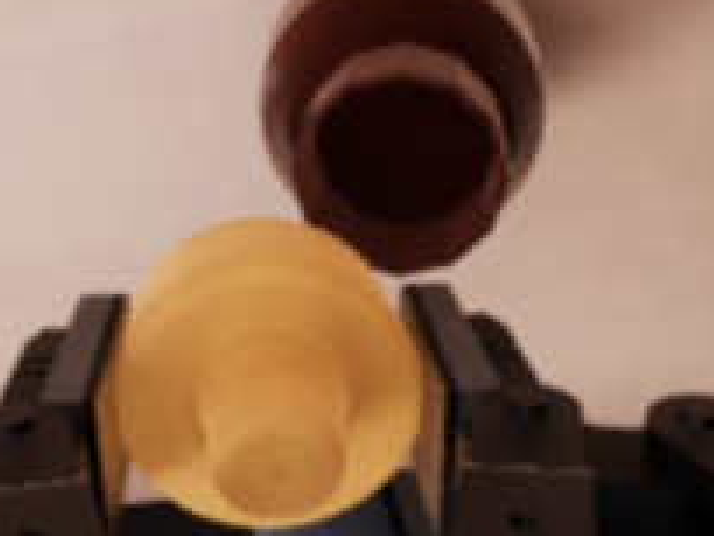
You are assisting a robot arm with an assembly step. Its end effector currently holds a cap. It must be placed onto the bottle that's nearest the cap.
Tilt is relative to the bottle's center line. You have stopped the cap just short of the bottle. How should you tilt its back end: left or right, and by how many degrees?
Left, 11°
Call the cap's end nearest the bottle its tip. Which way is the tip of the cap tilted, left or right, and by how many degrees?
Left, 11 degrees
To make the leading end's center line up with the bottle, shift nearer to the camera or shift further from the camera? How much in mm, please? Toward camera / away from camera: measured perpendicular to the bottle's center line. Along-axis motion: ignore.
nearer, 20.5 mm
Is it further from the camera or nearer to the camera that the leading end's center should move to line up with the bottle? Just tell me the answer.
nearer
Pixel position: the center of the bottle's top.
(400, 175)
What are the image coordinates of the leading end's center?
(261, 334)
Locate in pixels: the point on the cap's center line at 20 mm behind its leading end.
(263, 407)
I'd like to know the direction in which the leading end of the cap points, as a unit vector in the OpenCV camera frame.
[-0.01, -0.30, 0.95]
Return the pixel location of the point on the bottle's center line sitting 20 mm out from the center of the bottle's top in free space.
(393, 222)
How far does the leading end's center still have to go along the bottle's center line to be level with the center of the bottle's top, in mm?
25.2 mm
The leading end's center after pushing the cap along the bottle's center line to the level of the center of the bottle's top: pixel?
(286, 264)
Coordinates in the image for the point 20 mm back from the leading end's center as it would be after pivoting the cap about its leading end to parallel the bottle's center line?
(234, 404)
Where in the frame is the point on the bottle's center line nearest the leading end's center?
(391, 236)
